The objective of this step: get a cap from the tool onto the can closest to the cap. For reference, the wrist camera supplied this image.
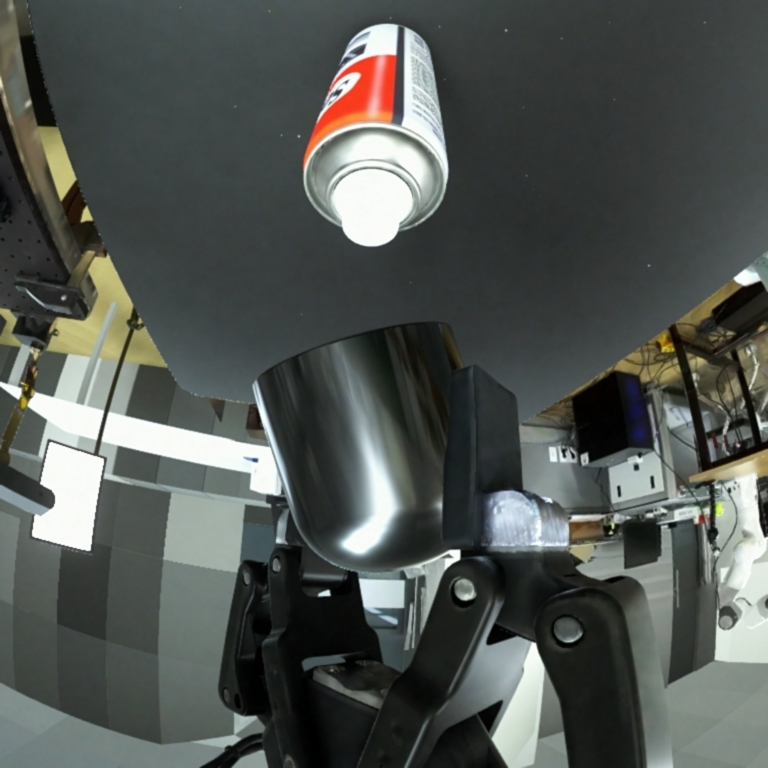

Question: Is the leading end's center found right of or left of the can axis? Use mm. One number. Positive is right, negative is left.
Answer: -1.2

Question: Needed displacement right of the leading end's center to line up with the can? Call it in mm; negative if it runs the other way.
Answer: +1.2

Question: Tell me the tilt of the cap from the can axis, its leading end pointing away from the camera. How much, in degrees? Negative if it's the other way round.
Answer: -16

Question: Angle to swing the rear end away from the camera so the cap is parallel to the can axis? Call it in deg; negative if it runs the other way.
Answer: -16

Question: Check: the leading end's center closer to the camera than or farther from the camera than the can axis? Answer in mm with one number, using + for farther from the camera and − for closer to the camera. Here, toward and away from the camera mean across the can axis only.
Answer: +3.4

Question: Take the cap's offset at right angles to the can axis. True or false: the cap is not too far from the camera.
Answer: False

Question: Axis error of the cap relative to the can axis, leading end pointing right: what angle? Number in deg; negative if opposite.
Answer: -21

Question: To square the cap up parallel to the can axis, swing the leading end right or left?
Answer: right
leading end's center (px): (353, 360)
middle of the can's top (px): (369, 228)
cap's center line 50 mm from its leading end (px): (409, 545)
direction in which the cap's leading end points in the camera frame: [-0.29, -0.95, 0.10]
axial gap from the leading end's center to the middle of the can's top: 45.2 mm
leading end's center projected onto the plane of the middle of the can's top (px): (365, 235)
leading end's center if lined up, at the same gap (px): (358, 354)
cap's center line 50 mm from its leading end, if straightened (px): (338, 563)
